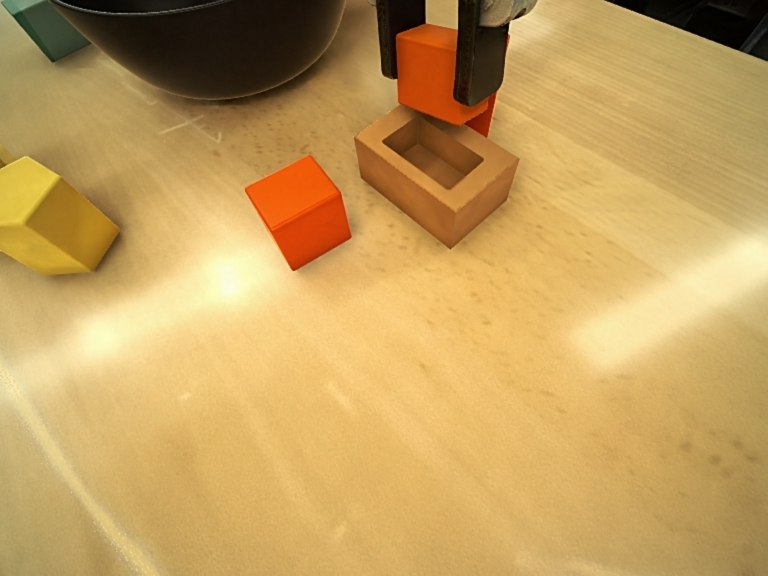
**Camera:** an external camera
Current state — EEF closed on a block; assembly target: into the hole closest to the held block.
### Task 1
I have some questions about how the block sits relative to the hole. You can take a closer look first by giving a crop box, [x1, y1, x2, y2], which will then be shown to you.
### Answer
[270, 0, 540, 270]
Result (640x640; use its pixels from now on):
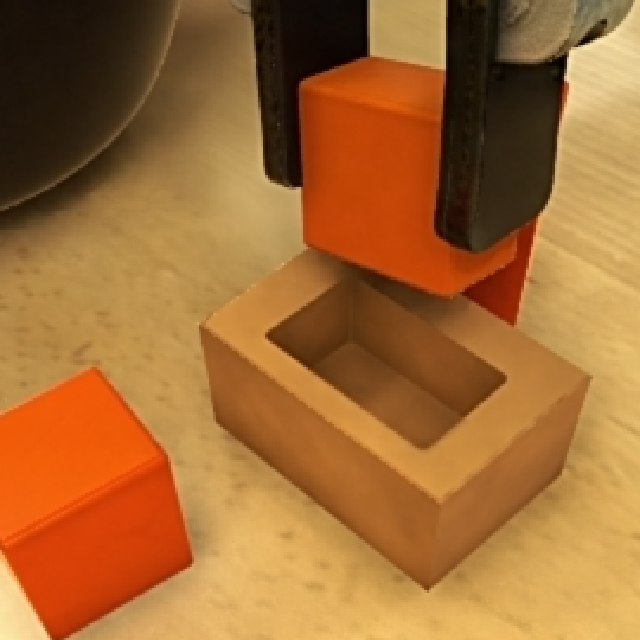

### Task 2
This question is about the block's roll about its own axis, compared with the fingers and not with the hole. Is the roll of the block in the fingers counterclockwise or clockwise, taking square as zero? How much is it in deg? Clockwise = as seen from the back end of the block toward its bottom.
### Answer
1 deg clockwise
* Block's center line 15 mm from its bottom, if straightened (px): (411, 179)

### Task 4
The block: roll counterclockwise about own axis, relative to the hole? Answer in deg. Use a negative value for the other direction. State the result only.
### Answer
0
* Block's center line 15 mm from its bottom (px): (407, 168)
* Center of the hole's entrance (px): (384, 356)
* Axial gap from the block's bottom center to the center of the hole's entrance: 0.76 cm
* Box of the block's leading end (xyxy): [300, 213, 520, 302]

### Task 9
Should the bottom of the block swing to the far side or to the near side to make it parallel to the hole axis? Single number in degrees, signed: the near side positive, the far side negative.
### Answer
-15
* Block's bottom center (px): (406, 254)

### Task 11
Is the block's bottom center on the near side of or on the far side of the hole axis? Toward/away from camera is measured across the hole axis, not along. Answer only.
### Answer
Far side

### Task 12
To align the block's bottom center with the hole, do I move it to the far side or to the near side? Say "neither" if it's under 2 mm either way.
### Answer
Near side

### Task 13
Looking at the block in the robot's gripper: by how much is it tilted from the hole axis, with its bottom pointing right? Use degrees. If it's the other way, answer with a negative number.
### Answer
3
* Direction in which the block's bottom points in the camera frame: [0.10, 0.67, 0.74]

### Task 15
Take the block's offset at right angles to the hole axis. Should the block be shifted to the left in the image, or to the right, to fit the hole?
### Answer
It should be shifted to the left.

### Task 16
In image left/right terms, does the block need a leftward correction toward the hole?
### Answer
Yes
